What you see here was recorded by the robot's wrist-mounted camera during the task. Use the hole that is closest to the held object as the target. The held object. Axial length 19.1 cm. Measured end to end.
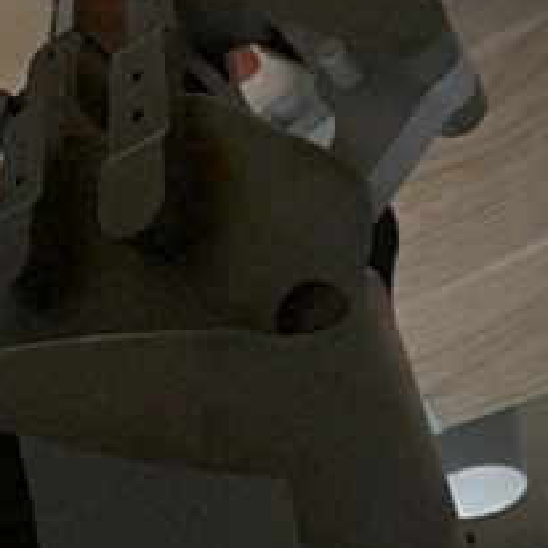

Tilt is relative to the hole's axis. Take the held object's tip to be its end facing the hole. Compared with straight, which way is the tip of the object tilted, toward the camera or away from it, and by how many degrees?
Away from the camera, 10°
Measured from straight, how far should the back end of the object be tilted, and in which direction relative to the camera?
10°, away from the camera
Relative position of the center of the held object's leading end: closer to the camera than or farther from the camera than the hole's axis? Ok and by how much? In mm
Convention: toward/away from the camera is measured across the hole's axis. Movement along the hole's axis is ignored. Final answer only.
Farther, 10.2 mm
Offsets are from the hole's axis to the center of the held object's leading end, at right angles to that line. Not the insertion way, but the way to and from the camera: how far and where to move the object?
10.2 mm closer to the camera
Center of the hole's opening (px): [291, 111]
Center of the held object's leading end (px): [245, 75]
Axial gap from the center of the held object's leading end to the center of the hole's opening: 19.2 mm
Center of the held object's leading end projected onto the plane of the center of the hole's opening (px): [277, 98]
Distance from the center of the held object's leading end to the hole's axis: 10.2 mm
